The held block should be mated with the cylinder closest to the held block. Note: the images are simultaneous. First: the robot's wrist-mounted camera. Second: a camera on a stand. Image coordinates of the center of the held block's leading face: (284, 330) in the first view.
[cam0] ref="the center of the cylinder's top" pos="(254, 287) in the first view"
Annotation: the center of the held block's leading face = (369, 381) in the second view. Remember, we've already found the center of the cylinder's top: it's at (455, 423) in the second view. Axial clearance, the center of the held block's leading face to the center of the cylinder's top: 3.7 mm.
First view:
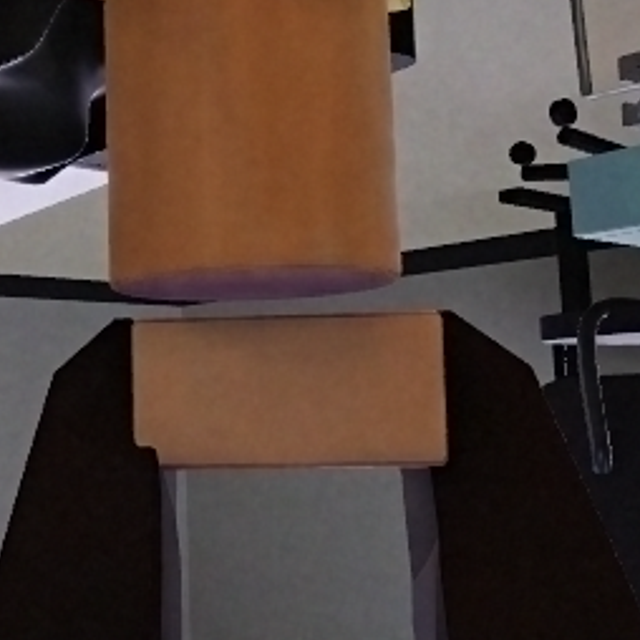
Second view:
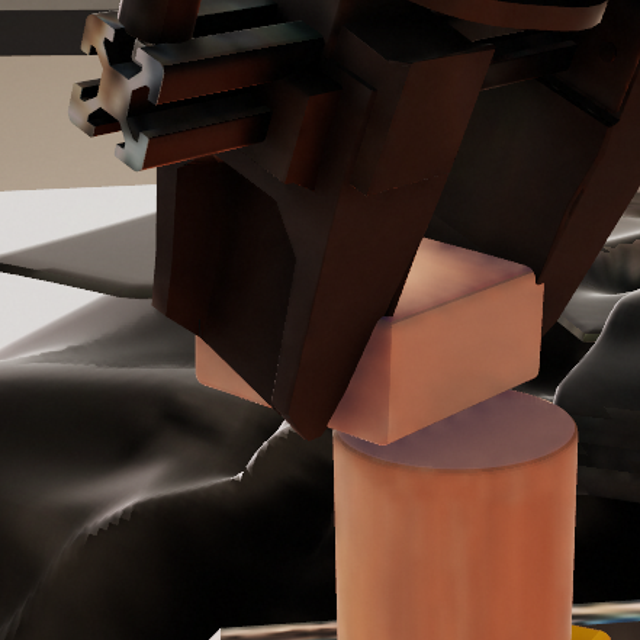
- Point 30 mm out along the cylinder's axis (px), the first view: (265, 595)
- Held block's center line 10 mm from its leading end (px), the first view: (287, 423)
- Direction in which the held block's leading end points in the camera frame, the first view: [-0.01, -0.99, 0.17]
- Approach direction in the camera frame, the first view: [-0.02, -0.99, 0.13]
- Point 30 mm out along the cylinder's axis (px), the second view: (457, 172)
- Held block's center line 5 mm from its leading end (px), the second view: (370, 342)
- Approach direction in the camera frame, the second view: [-0.01, 0.92, 0.38]
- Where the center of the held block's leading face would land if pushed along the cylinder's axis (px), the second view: (369, 410)
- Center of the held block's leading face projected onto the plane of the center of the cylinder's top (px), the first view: (283, 297)
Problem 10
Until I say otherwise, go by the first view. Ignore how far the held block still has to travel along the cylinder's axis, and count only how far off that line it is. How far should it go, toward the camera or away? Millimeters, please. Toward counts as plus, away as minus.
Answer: +11 mm
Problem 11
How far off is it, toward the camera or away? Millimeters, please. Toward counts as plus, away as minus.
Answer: -11 mm
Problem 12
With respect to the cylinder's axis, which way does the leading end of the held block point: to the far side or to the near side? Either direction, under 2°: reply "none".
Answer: Far side
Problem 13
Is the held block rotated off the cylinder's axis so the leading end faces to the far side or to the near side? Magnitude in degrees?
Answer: Far side, 3°
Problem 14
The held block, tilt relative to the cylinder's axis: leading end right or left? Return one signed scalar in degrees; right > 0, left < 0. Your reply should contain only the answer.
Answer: 0
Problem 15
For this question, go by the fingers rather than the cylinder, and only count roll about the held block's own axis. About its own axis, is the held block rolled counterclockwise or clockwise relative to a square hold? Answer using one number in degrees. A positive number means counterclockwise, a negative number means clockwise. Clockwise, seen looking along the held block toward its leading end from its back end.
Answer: +2
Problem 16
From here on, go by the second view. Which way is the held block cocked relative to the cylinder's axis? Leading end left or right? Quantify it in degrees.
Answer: Left, 2°
